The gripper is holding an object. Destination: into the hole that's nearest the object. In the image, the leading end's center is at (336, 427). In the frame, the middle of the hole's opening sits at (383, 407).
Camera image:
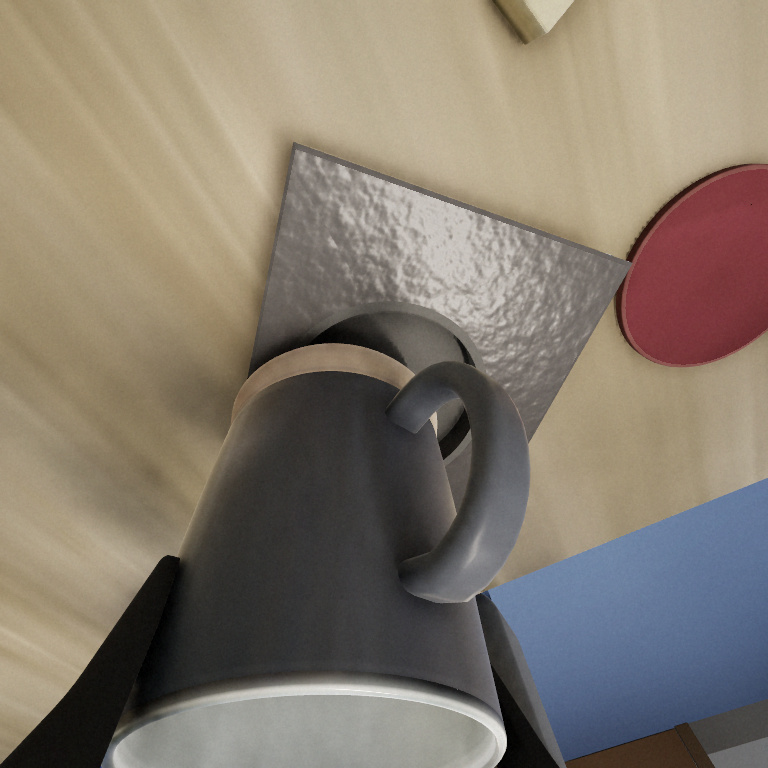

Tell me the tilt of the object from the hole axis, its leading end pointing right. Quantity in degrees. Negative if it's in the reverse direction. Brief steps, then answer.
Leading end at (336, 427)
50 mm back along its center line: (328, 535)
If it were straight, that would be at (337, 521)
The difference has a component of 10.9 px left
At about 3.27 px/mm, that's 10.9 / 3.27 = 3.3 mm
Its rear end leans asin(3.3 / 50) = 4° that way, so its leading end points right
=> 4
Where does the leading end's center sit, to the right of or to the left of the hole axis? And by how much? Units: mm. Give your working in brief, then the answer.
Leading end at (336, 427), hole at (383, 407)
Gap along the axis ≈ 6.6 mm
Pushed straight in, it lands at (336, 418)
Its miss has a component of 47.9 px left
Scale that way ≈ 2.38 px/mm
Offset = 47.9 / 2.38 = 20.1 mm
=> 20.1 mm left
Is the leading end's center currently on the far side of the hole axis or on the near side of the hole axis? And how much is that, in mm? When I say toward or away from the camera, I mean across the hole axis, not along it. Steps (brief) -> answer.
Leading end at (336, 427), hole at (383, 407)
Gap along the axis ≈ 6.6 mm
Pushed straight in, it lands at (336, 418)
Its miss has a component of 6.8 px to the far side
Scale that way ≈ 2.0 px/mm
Offset = 6.8 / 2.0 = 3.4 mm
=> 3.4 mm to the far side
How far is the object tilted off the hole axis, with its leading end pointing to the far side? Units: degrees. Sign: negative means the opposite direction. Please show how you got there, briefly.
If it were straight, the object would be seen about 35° from end-on
It's seen about 42° from end-on
Its rear end leans 42 - 35 = 7° to the far side, so its leading end points to the near side
=> -7
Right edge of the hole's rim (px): (481, 396)
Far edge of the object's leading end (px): (346, 492)
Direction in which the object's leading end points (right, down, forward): [-0.04, -0.59, 0.81]
